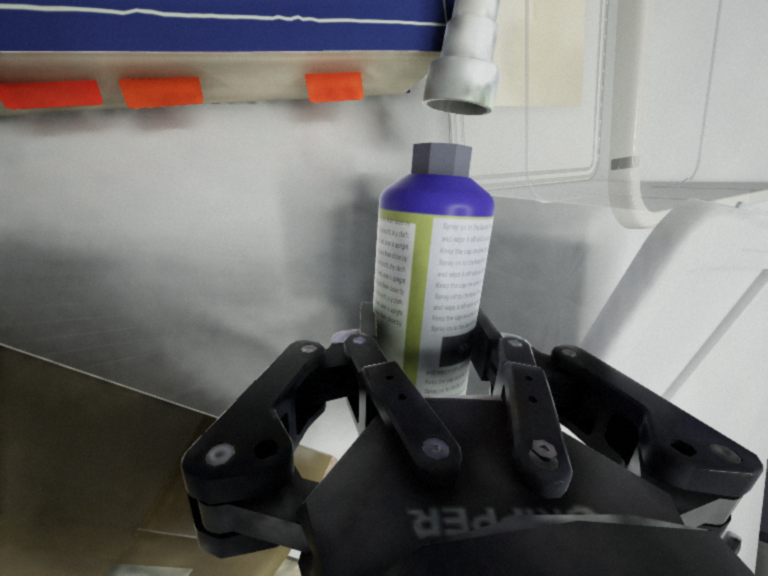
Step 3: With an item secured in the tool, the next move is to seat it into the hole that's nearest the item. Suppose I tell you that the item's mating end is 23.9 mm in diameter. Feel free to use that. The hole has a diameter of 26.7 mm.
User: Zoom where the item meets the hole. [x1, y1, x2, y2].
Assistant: [300, 70, 620, 390]
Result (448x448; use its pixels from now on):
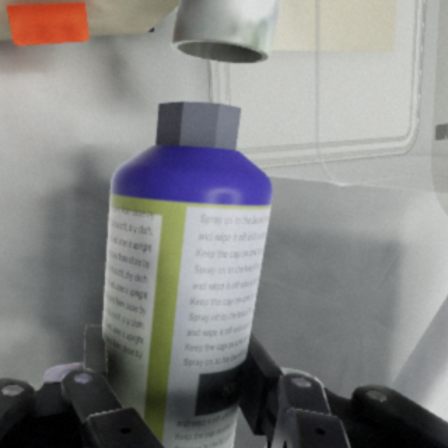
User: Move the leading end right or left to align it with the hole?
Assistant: right
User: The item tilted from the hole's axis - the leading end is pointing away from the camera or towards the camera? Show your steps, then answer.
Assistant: Leading end at (198, 107)
50 mm back along its center line: (181, 269)
If it were straight, that would be at (169, 266)
The difference has a component of 1.3 px towards the camera
At about 0.73 px/mm, that's 1.3 / 0.73 = 1.8 mm
Its tail end leans asin(1.8 / 50) = 2° that way, so its leading end points away from the camera
=> away
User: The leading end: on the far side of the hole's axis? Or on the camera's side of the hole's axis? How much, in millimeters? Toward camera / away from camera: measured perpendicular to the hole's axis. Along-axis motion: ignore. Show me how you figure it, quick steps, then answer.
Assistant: Leading end at (198, 107), hole at (219, 52)
Gap along the axis ≈ 17.8 mm
Pushed straight in, it lands at (211, 41)
Its miss has a component of 10.2 px towards the camera
Scale that way ≈ 0.72 px/mm
Offset = 10.2 / 0.72 = 14.2 mm
=> camera's side, 14.2 mm
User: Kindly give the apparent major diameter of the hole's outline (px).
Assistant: 87 px
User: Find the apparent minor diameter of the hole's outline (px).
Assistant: 18 px
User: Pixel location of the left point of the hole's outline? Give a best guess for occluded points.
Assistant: (176, 47)
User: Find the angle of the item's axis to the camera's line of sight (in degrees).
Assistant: 83°
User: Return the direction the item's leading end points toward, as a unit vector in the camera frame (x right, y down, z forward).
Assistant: [0.06, -0.95, -0.30]
